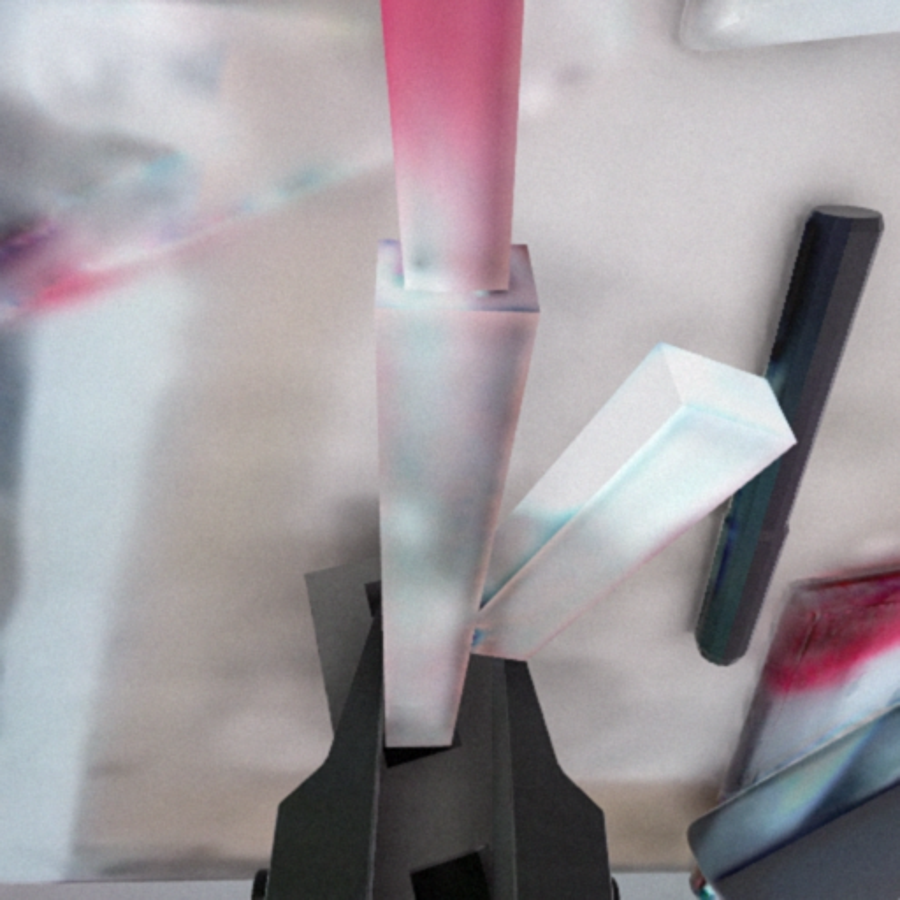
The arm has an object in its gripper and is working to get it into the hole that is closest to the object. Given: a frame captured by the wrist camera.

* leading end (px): (418, 722)
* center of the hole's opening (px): (417, 727)
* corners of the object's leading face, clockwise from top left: (387, 700), (449, 698), (450, 745), (385, 747)
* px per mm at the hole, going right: 5.7
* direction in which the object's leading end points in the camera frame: [-0.04, 0.65, 0.76]
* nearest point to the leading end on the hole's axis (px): (417, 725)
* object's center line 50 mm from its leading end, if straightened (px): (422, 625)
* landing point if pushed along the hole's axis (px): (418, 724)
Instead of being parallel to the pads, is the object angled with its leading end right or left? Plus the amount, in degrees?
right, 1 deg
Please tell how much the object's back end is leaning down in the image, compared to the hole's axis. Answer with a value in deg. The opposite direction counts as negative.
-7
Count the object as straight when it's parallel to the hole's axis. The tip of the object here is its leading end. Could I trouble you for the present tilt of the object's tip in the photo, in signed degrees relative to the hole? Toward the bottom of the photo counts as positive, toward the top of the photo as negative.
+7°
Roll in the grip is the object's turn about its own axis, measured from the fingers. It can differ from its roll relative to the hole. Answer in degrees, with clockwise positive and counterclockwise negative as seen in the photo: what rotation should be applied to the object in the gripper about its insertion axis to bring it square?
+3°
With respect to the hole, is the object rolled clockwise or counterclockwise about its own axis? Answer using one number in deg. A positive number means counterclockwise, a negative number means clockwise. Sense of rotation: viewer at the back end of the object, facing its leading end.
-14
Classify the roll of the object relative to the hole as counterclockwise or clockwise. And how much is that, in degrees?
clockwise, 14 deg
